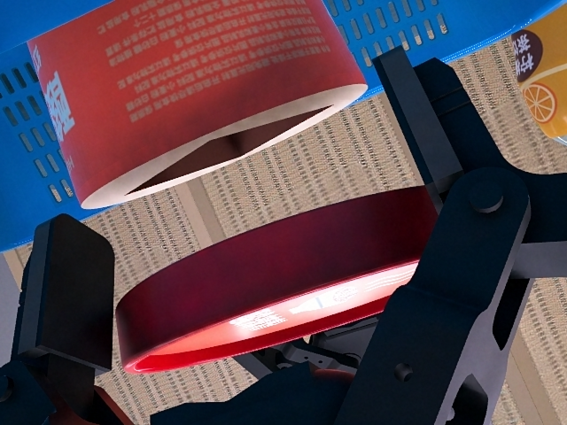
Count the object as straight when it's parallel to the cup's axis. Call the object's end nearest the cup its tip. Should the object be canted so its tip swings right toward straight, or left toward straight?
Left

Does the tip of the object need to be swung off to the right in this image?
No.

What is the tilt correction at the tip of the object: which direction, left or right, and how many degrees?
Left, 6°

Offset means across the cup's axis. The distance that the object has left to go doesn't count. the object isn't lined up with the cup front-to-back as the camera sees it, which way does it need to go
back, away from the camera

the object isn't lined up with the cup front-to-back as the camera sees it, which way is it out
forward, toward the camera

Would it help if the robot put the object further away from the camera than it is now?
Yes

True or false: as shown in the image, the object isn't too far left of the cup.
True

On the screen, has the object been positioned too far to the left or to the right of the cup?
It has been positioned too far to the right.

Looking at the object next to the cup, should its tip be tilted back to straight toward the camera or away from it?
Its tip should be tilted back toward the camera.

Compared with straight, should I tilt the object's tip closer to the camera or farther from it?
Closer to the camera.
